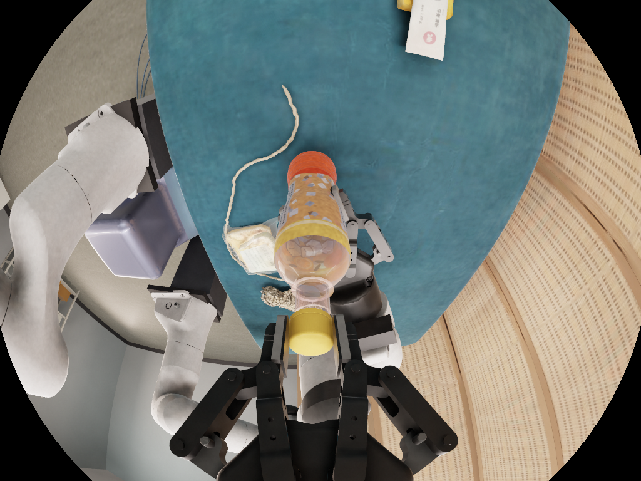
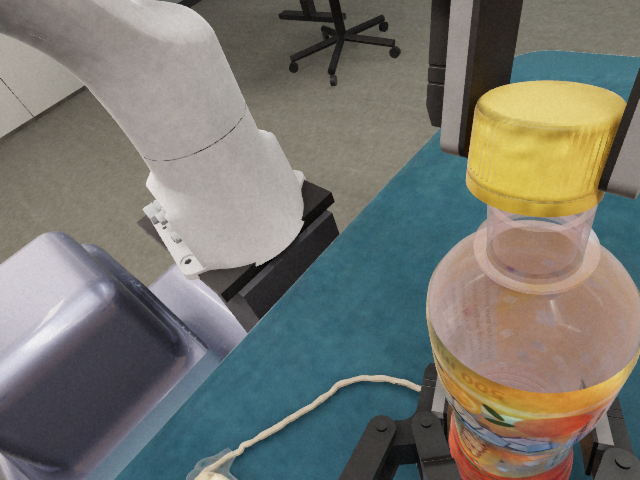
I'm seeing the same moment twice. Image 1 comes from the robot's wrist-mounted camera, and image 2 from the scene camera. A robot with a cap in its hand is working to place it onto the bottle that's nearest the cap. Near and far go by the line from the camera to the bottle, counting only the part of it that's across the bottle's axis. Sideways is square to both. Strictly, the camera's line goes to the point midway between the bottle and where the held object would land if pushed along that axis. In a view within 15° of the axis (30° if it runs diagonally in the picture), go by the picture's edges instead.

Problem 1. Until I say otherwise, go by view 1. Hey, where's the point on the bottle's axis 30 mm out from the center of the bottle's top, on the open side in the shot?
[314, 352]
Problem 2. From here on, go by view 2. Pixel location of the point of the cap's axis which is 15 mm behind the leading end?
[544, 123]
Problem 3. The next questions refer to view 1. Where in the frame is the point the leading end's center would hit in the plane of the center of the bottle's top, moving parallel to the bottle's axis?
[310, 314]
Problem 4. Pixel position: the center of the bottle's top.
[312, 313]
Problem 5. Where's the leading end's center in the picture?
[310, 322]
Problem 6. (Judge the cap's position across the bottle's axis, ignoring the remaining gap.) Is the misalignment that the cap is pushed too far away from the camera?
Yes
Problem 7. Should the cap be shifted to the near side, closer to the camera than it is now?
Yes
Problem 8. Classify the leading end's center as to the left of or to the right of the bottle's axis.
left
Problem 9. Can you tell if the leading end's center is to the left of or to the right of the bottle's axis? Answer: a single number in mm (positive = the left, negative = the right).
2
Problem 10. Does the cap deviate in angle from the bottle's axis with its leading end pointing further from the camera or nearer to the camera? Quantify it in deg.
14° further
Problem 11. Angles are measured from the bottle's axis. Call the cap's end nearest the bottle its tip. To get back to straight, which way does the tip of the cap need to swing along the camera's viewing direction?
Toward the camera
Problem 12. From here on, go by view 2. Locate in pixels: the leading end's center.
[531, 182]
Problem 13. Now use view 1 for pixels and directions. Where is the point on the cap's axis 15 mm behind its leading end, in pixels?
[310, 339]
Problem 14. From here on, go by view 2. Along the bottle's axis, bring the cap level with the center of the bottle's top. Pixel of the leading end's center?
[529, 199]
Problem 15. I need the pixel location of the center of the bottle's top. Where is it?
[540, 195]
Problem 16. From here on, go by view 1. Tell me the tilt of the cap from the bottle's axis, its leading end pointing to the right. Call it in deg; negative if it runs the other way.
1
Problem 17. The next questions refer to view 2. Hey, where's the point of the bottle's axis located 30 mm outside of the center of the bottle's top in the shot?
[556, 88]
